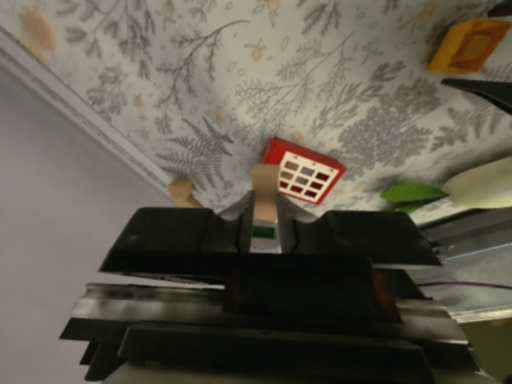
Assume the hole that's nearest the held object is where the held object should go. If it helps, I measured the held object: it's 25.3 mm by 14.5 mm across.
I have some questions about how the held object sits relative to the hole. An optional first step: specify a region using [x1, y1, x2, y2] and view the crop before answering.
[210, 150, 330, 270]
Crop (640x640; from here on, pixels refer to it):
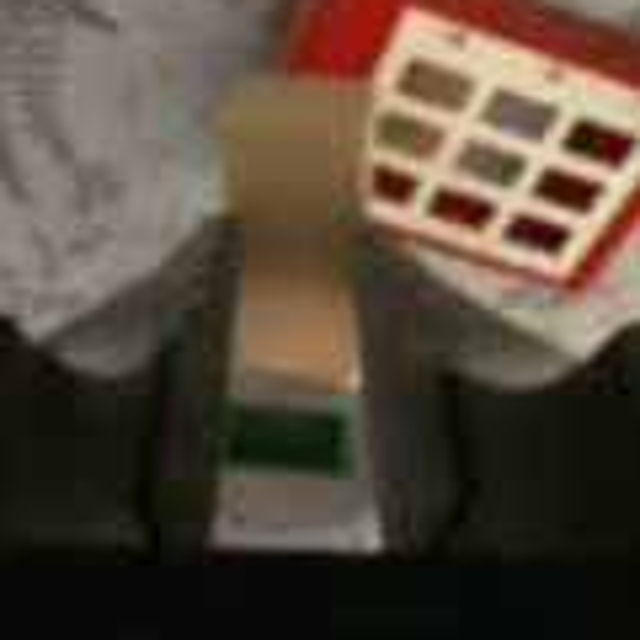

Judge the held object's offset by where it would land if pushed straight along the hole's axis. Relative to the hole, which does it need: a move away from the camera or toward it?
away

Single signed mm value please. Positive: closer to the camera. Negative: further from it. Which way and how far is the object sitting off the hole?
4.7

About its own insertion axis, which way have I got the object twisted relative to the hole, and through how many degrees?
Clockwise, through 10 degrees.

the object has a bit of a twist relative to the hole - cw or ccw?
cw

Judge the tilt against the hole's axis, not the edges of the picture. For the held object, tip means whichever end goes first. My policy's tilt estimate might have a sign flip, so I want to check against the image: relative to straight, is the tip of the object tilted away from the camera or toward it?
The tip is tilted away from the camera.

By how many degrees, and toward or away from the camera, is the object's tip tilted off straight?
15 degrees, away from the camera.

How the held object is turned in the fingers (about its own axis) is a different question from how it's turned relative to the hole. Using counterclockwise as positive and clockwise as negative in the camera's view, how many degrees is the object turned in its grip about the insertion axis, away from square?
-10°

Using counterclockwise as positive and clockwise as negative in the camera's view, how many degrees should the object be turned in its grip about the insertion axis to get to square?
+10°

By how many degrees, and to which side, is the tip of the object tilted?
7° to the right

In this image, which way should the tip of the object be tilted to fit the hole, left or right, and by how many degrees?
Left, 7 degrees

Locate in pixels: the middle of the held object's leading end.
(303,349)

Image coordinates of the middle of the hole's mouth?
(286,439)

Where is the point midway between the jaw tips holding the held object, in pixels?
(296,201)

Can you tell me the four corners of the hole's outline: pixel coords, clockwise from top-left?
(232,406), (339,416), (344,473), (228,462)

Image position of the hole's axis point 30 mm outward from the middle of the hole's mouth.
(301,357)

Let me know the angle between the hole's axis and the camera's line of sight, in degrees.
41°

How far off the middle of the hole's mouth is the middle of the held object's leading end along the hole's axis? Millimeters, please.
36.9 mm
